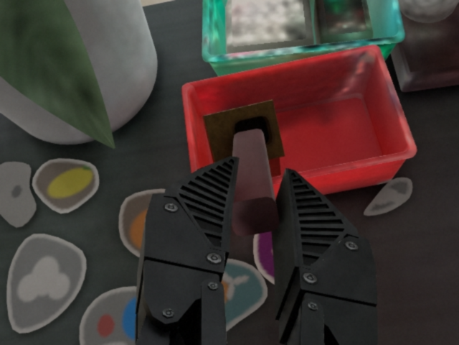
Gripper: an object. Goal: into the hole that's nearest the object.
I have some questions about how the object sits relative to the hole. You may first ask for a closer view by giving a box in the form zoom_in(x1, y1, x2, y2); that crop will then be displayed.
zoom_in(200, 90, 300, 190)
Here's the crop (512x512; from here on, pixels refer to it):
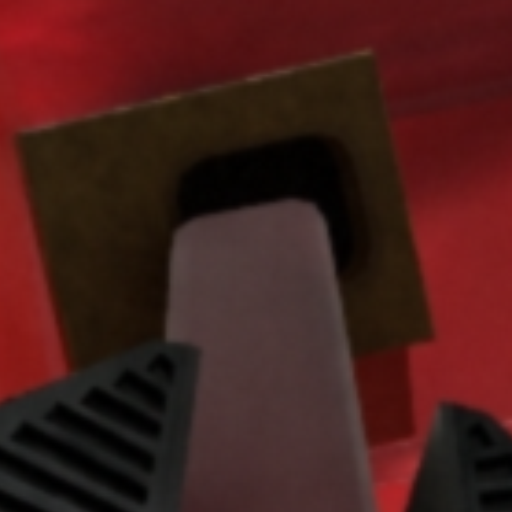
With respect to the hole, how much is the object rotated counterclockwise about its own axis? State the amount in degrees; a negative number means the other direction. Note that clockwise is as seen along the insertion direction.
-1
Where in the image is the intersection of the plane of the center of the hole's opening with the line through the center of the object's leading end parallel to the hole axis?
[250, 267]
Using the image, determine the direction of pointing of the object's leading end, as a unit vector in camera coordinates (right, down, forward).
[0.03, -0.34, 0.94]
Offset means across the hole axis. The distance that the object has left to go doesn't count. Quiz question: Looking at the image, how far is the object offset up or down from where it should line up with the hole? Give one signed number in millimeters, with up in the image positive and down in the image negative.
-5.9 mm
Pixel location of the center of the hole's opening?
[274, 221]
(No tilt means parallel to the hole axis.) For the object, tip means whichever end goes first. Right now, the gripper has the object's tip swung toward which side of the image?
Right
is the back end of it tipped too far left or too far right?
left
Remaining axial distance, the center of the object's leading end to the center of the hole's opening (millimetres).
Hard to tell when looking along the axis: roughly 0 to 15 mm. A look from the side would settle it.
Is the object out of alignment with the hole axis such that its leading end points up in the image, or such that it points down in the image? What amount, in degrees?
up, 14°
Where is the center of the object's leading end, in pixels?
[254, 268]
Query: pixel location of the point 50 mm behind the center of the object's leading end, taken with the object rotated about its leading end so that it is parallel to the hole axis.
[327, 284]
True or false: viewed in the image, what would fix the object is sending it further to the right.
True
